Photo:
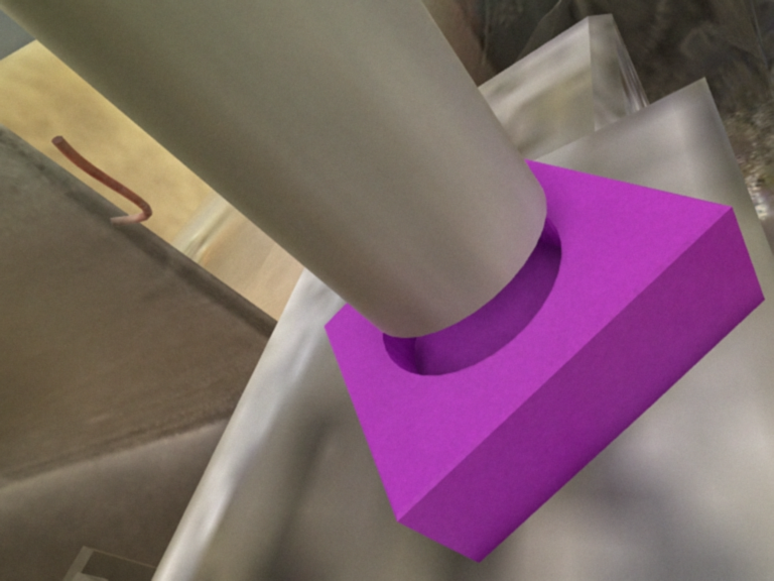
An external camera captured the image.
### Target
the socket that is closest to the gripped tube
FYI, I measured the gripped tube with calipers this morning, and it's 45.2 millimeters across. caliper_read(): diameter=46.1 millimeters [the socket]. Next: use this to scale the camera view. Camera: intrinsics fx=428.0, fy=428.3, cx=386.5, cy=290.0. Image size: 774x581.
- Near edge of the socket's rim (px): (511, 341)

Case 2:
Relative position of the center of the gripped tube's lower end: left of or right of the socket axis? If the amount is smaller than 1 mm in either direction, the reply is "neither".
Right

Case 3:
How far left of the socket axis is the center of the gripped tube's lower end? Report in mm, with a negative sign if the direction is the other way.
-3
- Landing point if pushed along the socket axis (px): (468, 273)

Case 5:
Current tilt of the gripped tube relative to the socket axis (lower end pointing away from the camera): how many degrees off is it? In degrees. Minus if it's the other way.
0

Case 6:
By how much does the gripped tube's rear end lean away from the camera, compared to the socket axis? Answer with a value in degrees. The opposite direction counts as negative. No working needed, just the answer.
0
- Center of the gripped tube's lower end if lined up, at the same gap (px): (437, 259)
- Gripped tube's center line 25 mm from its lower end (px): (369, 163)

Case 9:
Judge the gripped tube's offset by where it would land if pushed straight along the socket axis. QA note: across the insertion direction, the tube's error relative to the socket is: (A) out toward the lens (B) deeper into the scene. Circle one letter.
B
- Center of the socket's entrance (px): (460, 283)
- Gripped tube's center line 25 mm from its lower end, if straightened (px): (369, 164)
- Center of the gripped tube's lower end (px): (445, 248)
